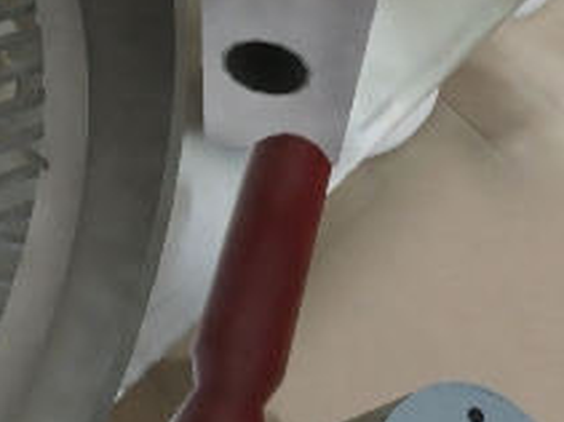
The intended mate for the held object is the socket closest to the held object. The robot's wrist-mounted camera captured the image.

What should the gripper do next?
Tilt the held object's rear end 2° nearer to the camera, pivoting on its leading end. Shift the held object 11.7 mm to the left and 2.6 mm nearer to the camera. Then push it straight in.
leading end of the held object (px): [293, 147]
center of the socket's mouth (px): [265, 69]
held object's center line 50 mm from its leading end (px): [243, 343]
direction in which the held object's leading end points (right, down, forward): [0.27, -0.82, 0.50]
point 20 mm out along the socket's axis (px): [248, 133]
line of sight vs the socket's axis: 54°

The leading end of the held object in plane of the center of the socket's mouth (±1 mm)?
no
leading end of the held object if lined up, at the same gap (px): [248, 130]
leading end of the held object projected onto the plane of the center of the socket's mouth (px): [308, 85]
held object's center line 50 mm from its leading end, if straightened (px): [247, 342]
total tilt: 2°
